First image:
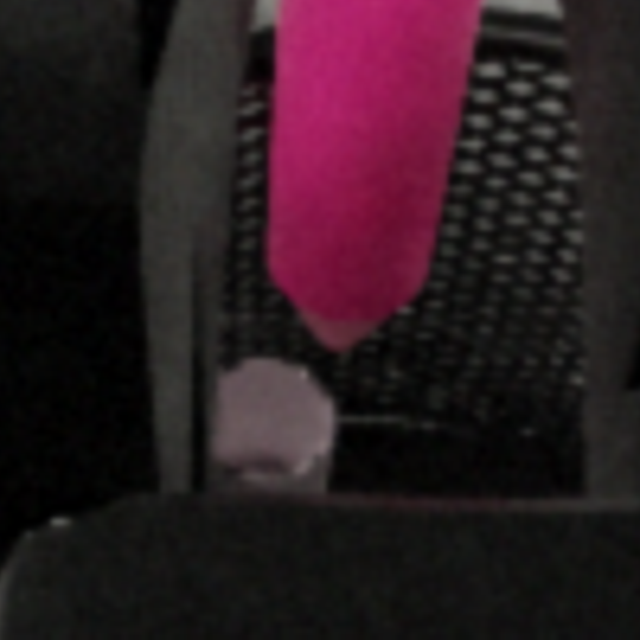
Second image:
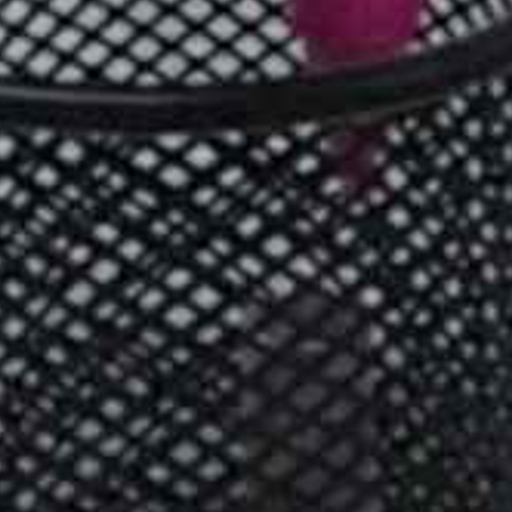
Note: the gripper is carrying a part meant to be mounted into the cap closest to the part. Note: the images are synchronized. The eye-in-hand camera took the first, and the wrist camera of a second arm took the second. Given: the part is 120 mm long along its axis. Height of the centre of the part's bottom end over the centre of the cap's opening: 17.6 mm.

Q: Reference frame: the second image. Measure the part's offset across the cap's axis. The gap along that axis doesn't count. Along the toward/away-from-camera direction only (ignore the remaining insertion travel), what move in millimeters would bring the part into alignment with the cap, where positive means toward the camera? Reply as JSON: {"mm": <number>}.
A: {"mm": -4}
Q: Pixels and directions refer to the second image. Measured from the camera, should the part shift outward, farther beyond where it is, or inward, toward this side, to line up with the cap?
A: Outward
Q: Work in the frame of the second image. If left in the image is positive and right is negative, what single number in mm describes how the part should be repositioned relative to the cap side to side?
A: +7 mm
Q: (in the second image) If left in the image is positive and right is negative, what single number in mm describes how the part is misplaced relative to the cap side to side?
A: -7 mm
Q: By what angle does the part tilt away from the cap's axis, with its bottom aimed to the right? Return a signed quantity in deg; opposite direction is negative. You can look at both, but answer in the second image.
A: 0.7
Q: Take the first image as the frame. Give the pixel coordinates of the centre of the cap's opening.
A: (264, 419)
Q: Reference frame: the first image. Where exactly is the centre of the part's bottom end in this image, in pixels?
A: (337, 339)
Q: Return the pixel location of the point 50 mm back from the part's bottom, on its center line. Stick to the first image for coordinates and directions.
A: (365, 121)
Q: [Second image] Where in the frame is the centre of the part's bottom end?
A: (359, 201)
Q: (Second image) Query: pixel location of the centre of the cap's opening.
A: (305, 318)
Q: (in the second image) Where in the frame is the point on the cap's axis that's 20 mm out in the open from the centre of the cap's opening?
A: (303, 169)
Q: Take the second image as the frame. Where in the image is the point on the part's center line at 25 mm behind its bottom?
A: (355, 4)
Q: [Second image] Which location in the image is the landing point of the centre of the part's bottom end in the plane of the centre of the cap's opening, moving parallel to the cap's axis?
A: (361, 333)
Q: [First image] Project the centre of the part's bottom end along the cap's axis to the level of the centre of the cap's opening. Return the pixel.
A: (328, 396)
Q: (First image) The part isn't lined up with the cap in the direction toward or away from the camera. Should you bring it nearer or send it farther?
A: Nearer
